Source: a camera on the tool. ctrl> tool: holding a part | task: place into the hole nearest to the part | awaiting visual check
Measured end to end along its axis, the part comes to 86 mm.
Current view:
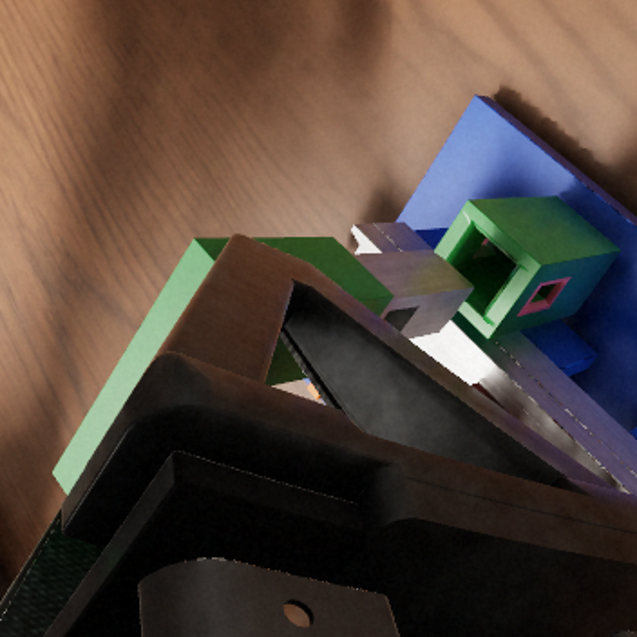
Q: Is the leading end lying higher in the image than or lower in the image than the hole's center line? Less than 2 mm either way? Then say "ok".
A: Lower
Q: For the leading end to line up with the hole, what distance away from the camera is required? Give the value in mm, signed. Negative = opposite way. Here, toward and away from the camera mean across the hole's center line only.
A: -1.7
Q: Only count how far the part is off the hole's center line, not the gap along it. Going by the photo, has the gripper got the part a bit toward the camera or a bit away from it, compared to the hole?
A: A bit away from the camera, 1.7 mm.
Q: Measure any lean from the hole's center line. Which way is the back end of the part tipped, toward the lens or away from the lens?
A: Toward the lens
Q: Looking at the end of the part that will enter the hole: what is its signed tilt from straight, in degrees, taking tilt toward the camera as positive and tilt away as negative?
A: -5°
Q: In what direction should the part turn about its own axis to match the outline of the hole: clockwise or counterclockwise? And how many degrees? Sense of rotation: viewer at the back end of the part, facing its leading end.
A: 0°
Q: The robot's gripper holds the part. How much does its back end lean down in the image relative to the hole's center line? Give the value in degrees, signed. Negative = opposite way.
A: -1
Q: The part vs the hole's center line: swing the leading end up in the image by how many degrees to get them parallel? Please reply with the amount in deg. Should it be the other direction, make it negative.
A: 1
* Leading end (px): (446, 289)
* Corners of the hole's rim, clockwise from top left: (472, 222), (519, 264), (483, 315), (438, 273)
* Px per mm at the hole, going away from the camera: 3.5
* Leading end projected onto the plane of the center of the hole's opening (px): (474, 284)
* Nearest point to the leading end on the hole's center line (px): (449, 273)
